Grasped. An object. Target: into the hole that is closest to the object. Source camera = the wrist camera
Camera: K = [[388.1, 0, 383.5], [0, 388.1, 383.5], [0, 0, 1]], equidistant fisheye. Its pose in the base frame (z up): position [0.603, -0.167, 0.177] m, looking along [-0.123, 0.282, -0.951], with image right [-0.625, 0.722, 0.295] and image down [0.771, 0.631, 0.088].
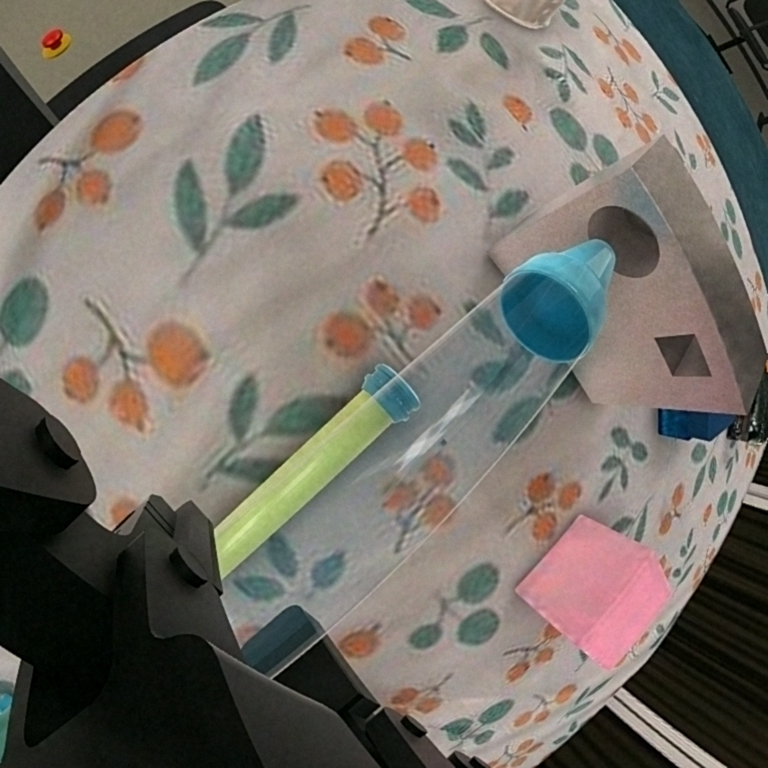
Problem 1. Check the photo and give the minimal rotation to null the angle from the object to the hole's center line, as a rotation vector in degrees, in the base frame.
[2, 11, 5]
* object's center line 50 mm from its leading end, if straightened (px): (521, 341)
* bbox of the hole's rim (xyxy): [587, 205, 659, 277]

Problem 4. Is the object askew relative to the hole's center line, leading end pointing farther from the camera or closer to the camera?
farther

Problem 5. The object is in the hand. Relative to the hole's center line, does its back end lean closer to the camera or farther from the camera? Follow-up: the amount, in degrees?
closer, 11.8°
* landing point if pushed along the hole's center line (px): (615, 236)
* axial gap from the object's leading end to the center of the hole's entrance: 13.4 mm
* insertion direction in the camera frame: [0.72, -0.67, 0.16]

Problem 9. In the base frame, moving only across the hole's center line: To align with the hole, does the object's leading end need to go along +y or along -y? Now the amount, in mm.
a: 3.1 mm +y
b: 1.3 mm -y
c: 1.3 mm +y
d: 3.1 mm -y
a
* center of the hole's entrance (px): (622, 243)

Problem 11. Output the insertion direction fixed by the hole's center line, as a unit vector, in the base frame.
[-0.99, 0.14, 0.00]
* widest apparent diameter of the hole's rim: 83 px
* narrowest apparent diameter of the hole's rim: 58 px

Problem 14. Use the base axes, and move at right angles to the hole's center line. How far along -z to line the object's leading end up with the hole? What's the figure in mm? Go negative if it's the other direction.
-1.7
